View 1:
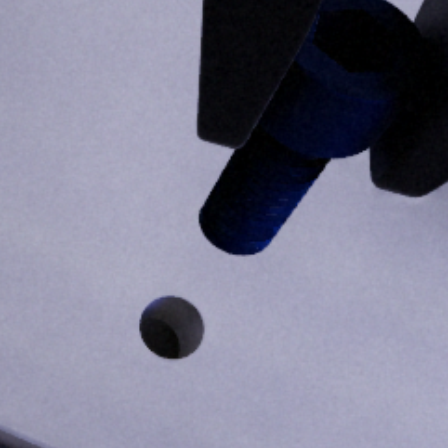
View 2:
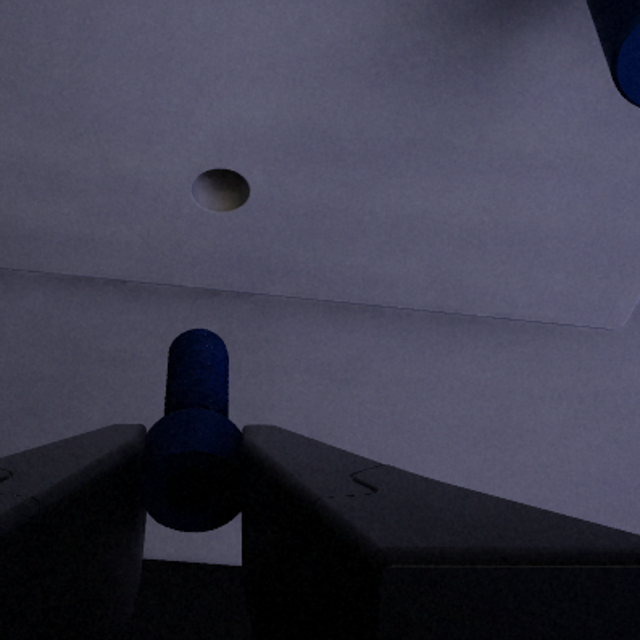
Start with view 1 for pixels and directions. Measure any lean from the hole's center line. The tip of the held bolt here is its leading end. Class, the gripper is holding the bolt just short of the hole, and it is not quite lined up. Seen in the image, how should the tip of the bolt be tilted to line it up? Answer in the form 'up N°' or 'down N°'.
up 15°
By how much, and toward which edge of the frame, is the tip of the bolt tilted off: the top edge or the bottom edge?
15° toward the bottom edge
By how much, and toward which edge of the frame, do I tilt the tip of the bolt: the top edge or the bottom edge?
15° toward the top edge
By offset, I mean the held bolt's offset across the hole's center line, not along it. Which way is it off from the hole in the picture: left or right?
Left
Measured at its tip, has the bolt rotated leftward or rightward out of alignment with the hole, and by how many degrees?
Leftward, 5°
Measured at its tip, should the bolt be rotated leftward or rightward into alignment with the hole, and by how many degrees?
Rightward, 5°
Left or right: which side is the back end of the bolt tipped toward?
Right
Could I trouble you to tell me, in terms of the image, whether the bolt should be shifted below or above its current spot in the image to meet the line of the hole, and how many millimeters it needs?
Below, 3.4 mm
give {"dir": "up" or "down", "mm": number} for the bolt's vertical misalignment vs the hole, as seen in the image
{"dir": "up", "mm": 3.4}
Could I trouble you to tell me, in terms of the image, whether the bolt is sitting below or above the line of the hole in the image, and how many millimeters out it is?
Above, 3.4 mm
